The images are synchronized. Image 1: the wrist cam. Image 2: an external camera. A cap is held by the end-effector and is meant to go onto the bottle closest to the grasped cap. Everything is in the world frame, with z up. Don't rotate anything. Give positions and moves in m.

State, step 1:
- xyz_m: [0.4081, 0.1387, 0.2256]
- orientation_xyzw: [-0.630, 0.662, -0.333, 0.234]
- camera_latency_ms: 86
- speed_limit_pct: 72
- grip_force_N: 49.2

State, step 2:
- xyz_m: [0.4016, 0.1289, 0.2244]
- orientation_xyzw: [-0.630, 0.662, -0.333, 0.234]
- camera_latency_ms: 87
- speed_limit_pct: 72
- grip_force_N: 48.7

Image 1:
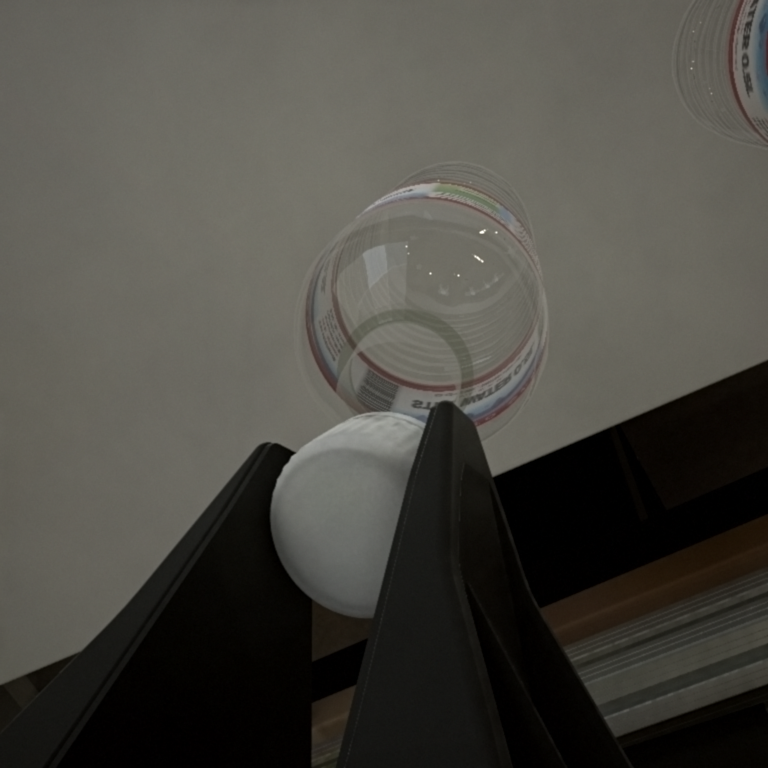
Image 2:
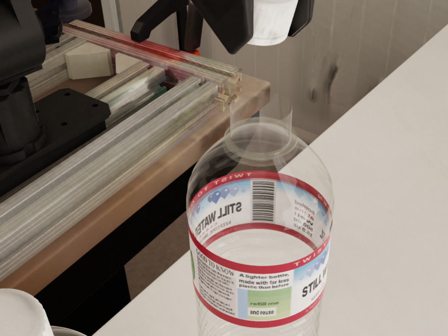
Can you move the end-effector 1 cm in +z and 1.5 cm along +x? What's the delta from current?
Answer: [0.0150, 0.0000, 0.0100]
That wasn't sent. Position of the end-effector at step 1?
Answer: [0.4081, 0.1387, 0.2256]
